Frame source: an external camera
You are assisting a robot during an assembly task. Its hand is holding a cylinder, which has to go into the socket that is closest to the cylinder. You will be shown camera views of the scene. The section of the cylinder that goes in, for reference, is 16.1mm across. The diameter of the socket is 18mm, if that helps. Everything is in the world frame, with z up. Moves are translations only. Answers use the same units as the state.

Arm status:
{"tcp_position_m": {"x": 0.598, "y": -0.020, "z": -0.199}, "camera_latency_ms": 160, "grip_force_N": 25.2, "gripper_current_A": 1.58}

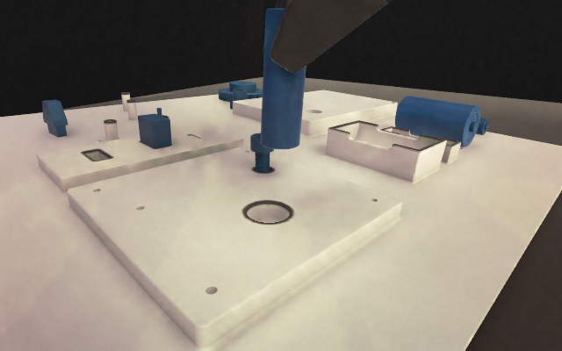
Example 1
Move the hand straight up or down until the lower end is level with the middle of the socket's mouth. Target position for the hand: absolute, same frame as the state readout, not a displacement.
{"x": 0.598, "y": -0.020, "z": -0.227}
